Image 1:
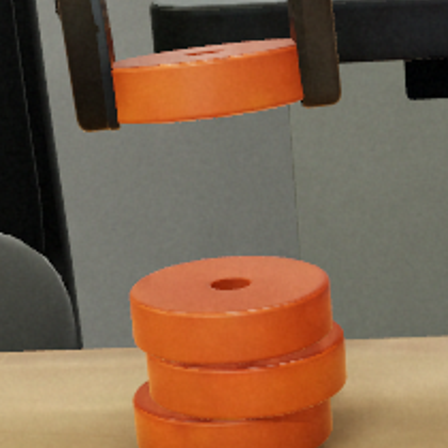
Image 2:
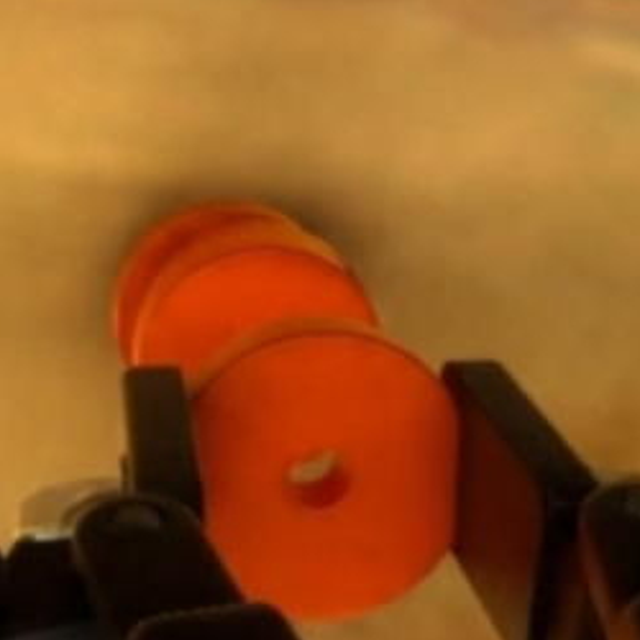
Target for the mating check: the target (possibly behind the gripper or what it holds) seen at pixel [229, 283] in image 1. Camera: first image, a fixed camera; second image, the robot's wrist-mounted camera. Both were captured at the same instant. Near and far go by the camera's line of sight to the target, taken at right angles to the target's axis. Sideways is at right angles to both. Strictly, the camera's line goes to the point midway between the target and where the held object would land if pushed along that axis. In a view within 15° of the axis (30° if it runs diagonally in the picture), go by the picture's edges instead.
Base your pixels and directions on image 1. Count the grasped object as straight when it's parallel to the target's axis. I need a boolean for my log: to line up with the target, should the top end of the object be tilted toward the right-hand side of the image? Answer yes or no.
yes
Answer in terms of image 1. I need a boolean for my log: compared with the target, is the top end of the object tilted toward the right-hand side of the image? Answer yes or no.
no
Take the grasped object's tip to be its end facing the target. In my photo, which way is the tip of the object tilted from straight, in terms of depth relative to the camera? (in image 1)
Toward the camera
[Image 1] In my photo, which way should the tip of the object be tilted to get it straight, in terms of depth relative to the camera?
Away from the camera
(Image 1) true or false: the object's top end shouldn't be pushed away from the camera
true
